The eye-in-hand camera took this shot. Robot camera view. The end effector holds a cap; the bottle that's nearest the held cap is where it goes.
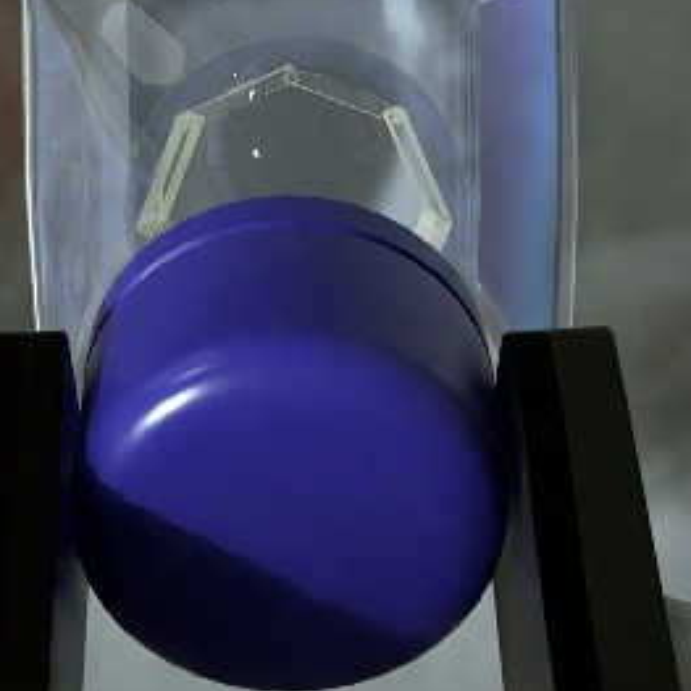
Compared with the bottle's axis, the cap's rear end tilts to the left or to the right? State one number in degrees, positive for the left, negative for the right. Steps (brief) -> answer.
Leading end at (287, 377)
20 mm back along its center line: (288, 527)
If it were straight, that would be at (283, 423)
The difference has a component of 5.7 px to the right
At about 14.46 px/mm, that's 5.7 / 14.46 = 0.4 mm
Its rear end leans asin(0.4 / 20) = 1° that way, so its leading end points to the left
So: -1
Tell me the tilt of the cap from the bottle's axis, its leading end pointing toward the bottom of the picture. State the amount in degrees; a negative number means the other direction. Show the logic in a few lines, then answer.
Leading end at (287, 377)
20 mm back along its center line: (288, 527)
If it were straight, that would be at (283, 423)
The difference has a component of 108.6 px toward the bottom of the picture
At about 14.13 px/mm, that's 108.6 / 14.13 = 7.7 mm
Its rear end leans asin(7.7 / 20) = 23° that way, so its leading end points toward the top of the picture
So: -23
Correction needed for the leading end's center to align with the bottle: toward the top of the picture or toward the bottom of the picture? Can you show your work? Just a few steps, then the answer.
Leading end at (287, 377), bottle at (292, 226)
Gap along the axis ≈ 11.0 mm
Pushed straight on, it lands at (289, 356)
Its miss has a component of 130.1 px toward the bottom of the picture
Scale that way ≈ 11.95 px/mm
Offset = 130.1 / 11.95 = 10.9 mm
So: up
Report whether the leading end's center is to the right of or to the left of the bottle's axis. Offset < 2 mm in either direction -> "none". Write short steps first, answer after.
Leading end at (287, 377), bottle at (292, 226)
Gap along the axis ≈ 11.0 mm
Pushed straight on, it lands at (289, 356)
Its miss has a component of 1.5 px to the left
Scale that way ≈ 11.99 px/mm
Offset = 1.5 / 11.99 = 0.1 mm
So: none
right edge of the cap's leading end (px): (489, 377)
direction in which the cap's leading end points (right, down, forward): [0.04, -0.57, 0.82]
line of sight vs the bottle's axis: 5 deg
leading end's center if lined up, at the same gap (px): (290, 238)
